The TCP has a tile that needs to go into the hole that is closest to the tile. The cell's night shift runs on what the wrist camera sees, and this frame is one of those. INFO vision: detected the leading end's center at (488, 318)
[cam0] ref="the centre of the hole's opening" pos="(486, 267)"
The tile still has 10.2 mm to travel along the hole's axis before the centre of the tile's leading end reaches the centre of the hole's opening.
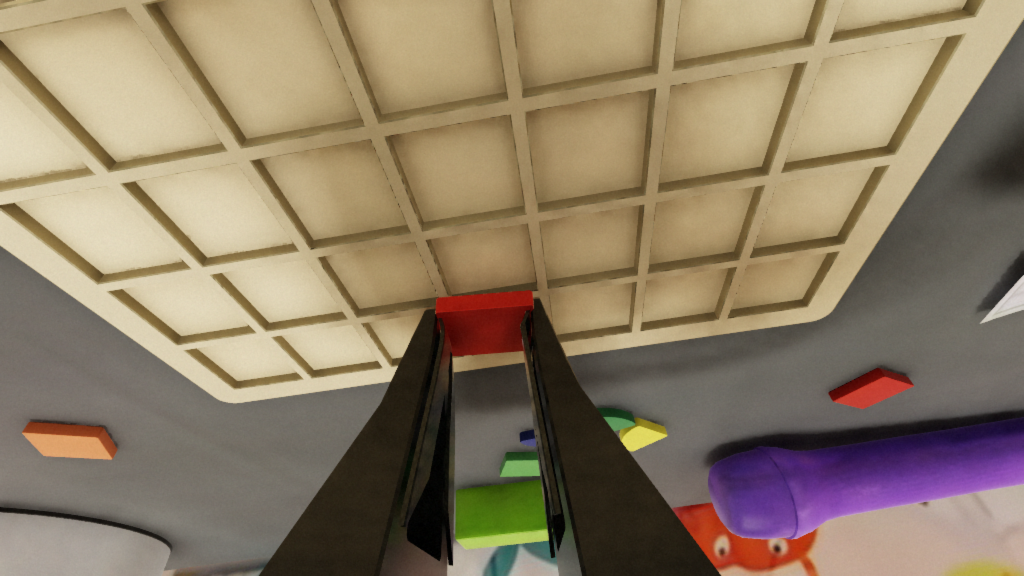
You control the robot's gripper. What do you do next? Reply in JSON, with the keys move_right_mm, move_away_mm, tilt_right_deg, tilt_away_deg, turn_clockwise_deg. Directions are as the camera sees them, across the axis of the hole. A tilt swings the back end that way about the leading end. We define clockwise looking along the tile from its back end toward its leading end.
{"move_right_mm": -0.1, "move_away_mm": -10.2, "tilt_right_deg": 1, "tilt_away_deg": -6, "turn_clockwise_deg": -4}
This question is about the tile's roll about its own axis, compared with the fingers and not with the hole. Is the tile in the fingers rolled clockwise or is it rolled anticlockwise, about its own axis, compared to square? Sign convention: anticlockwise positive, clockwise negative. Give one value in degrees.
1
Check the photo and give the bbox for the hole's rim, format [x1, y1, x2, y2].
[426, 223, 537, 303]
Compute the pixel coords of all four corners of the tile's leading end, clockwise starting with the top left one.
(435, 296), (532, 289), (534, 336), (452, 342)
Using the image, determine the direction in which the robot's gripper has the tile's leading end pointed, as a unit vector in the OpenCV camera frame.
[-0.05, -0.82, 0.58]
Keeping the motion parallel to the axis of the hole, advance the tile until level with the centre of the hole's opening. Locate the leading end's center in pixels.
(487, 290)
